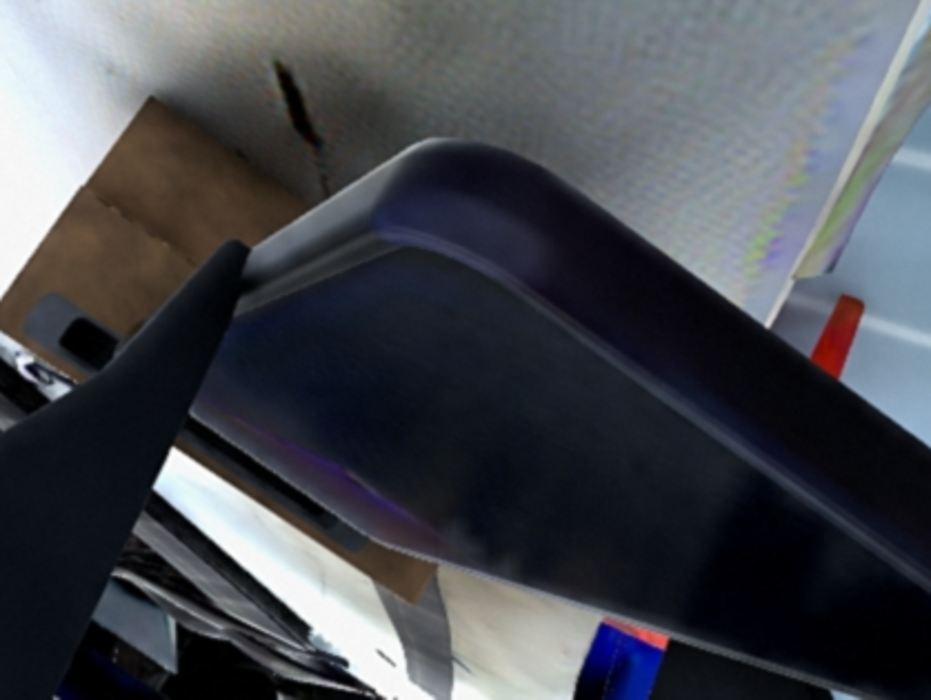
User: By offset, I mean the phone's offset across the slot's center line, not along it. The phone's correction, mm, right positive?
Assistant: -10.9 mm

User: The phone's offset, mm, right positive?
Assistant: 10.9 mm

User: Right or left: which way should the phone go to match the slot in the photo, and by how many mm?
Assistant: Left, 10.9 mm

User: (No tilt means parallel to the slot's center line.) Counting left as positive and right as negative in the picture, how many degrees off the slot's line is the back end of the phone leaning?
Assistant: -6°

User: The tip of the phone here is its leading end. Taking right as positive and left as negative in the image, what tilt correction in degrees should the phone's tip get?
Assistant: 6°

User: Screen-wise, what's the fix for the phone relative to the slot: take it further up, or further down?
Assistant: Take it further up on the screen.

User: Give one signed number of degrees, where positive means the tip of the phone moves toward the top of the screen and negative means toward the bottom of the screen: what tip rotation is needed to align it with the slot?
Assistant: 11

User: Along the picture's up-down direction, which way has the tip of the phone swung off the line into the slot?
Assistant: Downward

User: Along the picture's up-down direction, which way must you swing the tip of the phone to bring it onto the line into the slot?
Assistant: Upward
